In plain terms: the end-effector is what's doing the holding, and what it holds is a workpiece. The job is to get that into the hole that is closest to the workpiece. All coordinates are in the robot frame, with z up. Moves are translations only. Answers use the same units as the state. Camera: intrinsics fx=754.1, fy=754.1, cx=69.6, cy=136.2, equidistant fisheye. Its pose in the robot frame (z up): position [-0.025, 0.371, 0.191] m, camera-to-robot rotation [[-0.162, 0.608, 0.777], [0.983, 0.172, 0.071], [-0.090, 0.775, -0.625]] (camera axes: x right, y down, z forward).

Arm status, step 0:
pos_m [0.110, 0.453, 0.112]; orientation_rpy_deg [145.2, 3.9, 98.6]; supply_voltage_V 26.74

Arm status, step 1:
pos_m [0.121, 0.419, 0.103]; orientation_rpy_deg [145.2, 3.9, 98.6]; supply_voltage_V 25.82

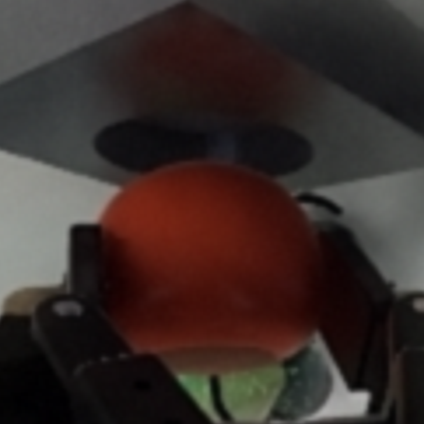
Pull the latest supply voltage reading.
25.82 V

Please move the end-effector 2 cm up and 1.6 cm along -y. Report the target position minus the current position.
[0.000, -0.016, 0.020]
